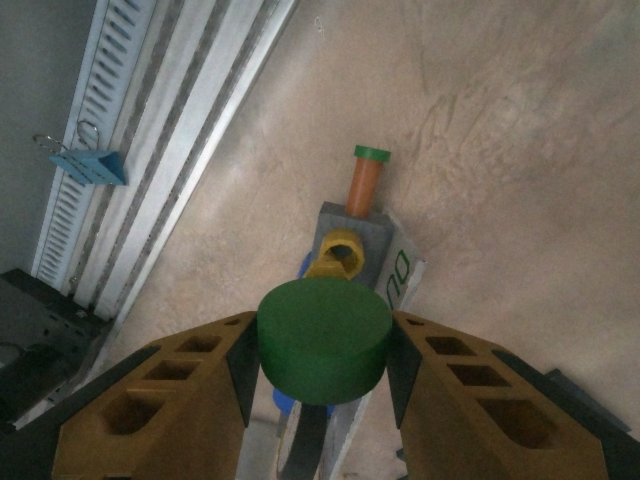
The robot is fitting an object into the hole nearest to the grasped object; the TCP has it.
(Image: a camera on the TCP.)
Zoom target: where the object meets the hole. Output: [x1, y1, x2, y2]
[250, 220, 360, 330]
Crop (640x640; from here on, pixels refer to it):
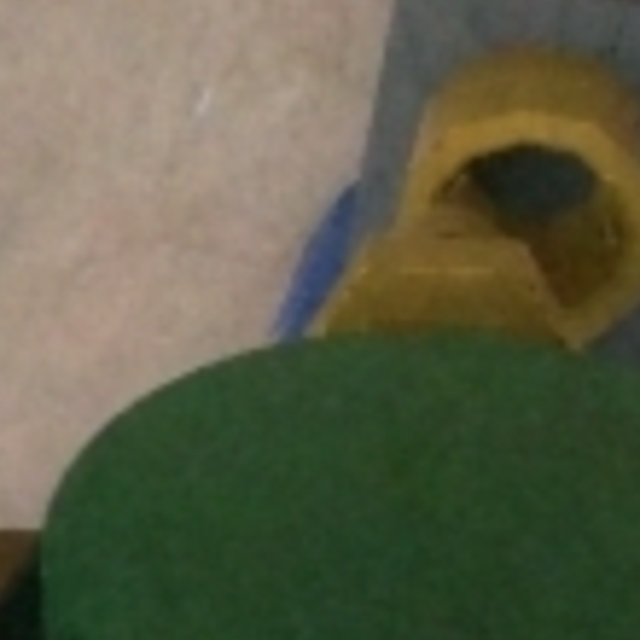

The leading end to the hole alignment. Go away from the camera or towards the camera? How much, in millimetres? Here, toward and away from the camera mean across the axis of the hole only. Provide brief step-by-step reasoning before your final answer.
Leading end at (446, 264), hole at (528, 236)
Gap along the axis ≈ 3.9 mm
Pushed straight in, it lands at (449, 247)
Its miss has a component of 21.2 px away from the camera
Scale that way ≈ 8.05 px/mm
Offset = 21.2 / 8.05 = 2.6 mm
Answer: Towards, 2.6 mm

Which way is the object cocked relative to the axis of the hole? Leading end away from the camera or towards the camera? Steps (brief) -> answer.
If it were straight, the object would be seen about 29° from end-on
It's seen about 23° from end-on
Its rear end leans 29 - 23 = 6° towards the camera, so its leading end points away from the camera
Answer: Away

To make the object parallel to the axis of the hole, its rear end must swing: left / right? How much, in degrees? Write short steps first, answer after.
Leading end at (446, 264)
50 mm back along its center line: (432, 539)
If it were straight, that would be at (388, 584)
The difference has a component of 38.8 px right
At about 13.67 px/mm, that's 38.8 / 13.67 = 2.8 mm
Its rear end leans asin(2.8 / 50) = 3° that way, so its leading end points left
Answer: Left, 3°
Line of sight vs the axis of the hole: 27°
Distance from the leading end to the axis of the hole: 8.8 mm
